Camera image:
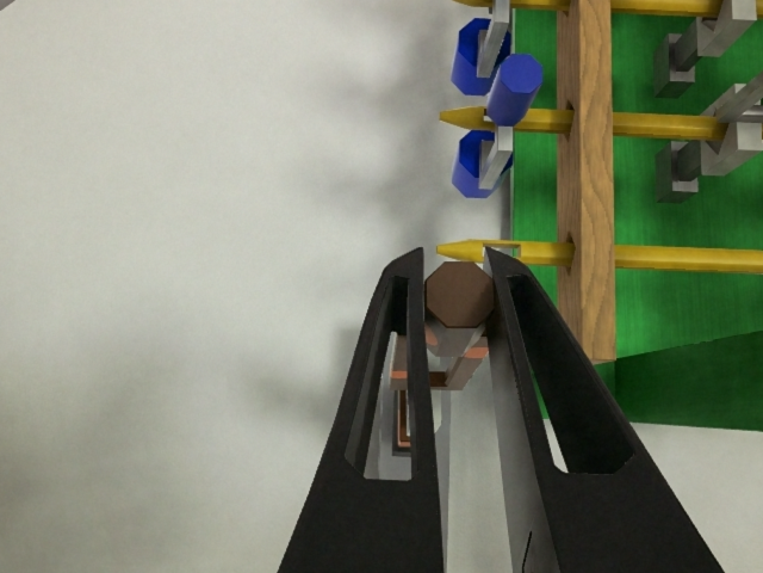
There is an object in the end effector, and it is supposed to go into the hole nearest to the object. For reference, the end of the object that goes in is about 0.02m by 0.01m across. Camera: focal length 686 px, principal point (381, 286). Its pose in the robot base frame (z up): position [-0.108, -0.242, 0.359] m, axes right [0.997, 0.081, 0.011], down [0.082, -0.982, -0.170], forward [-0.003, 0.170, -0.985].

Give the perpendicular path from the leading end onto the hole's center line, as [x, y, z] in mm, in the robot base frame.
[1.7, -1.4, 0.0]
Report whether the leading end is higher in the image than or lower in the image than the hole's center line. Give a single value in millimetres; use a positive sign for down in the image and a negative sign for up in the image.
-1.6
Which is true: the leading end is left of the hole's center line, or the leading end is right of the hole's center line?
left
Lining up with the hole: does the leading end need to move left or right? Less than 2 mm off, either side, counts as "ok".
ok
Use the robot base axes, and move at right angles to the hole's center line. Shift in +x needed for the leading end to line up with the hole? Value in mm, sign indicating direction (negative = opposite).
1.7
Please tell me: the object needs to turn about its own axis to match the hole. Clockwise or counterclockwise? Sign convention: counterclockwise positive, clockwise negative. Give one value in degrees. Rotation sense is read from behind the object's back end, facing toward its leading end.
-2
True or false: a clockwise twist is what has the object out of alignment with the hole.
False
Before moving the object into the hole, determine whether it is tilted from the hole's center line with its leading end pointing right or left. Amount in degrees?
left, 1°
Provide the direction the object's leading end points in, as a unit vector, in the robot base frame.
[0.00, -0.17, -0.98]
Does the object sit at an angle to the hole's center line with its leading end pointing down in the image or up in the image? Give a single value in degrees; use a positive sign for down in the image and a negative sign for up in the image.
10
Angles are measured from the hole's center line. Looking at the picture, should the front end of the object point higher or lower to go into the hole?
higher
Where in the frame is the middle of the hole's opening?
(414, 421)
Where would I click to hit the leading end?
(412, 417)
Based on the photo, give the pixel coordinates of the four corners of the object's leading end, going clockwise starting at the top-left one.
(397, 389), (425, 389), (426, 447), (397, 447)
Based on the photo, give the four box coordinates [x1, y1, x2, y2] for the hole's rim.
[391, 385, 436, 458]
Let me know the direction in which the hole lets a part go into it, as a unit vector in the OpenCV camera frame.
[-0.01, 0.17, 0.99]
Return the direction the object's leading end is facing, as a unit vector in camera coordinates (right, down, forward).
[-0.02, 0.34, 0.94]
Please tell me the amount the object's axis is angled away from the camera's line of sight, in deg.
10°
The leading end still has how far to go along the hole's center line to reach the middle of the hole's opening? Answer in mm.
Unclear from nearly end-on: probably 6 to 33 mm. A look from the side would settle it.
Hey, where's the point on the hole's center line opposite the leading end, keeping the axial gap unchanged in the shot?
(416, 422)
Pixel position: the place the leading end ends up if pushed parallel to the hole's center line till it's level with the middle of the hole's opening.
(410, 417)
